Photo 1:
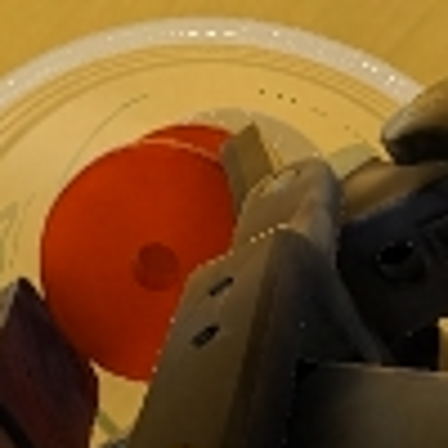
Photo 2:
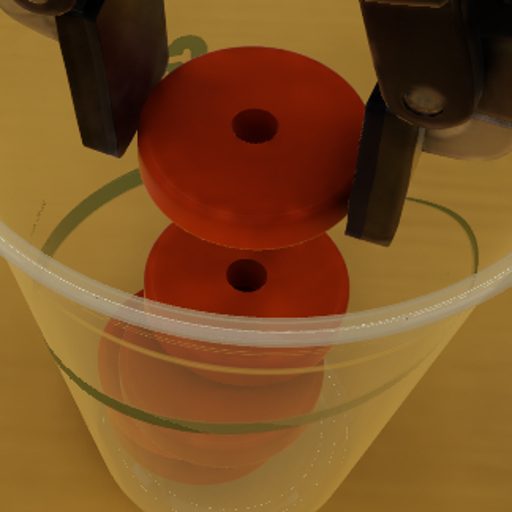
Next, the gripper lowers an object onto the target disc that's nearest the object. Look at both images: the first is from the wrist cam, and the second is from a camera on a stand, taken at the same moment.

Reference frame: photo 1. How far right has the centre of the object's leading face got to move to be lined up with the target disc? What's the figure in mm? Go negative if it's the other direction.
3.1

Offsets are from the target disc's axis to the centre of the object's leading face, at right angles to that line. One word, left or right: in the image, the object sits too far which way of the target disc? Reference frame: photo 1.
left

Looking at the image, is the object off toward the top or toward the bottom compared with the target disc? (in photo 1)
It's off toward the top of the image.
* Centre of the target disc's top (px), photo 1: (190, 226)
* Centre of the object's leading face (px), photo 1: (160, 253)
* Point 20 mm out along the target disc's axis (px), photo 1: (183, 249)
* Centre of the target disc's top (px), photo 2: (246, 274)
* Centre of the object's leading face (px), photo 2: (251, 161)
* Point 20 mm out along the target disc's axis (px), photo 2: (253, 208)
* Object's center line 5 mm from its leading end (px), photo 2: (253, 142)
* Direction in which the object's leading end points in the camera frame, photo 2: [0.06, 0.60, 0.80]
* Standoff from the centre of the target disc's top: 28.4 mm
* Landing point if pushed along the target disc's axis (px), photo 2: (241, 260)
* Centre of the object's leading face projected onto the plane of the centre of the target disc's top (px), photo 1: (174, 219)
